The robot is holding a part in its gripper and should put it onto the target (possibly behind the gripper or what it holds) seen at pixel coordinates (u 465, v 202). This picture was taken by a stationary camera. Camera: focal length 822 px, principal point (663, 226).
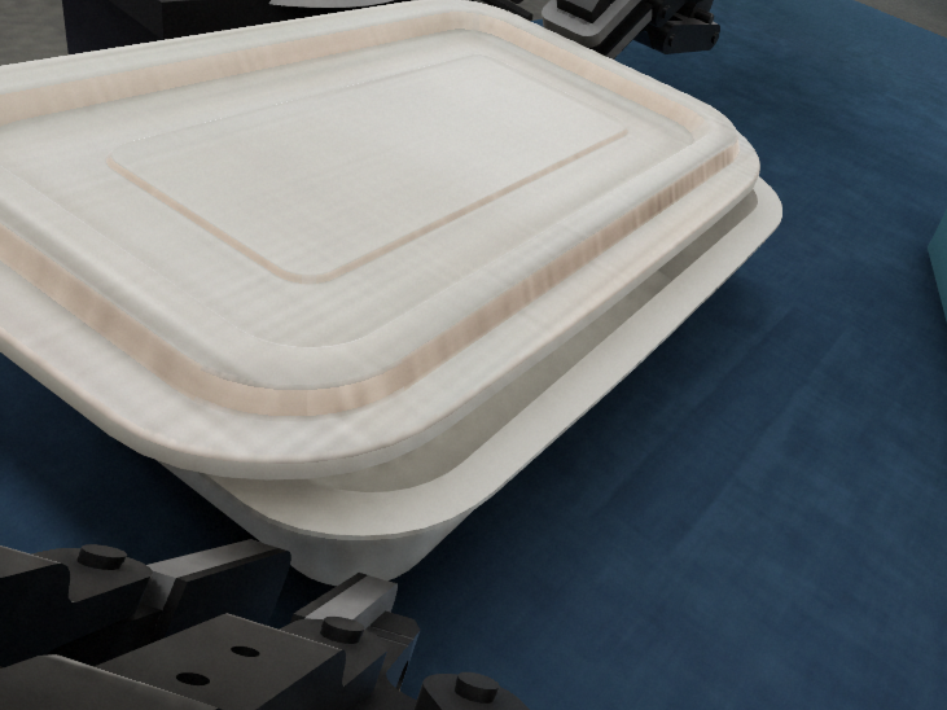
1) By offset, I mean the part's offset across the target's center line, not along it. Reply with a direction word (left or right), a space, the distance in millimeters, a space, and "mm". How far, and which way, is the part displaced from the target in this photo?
left 13.0 mm
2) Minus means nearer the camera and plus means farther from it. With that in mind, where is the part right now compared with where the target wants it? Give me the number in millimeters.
-1.5 mm
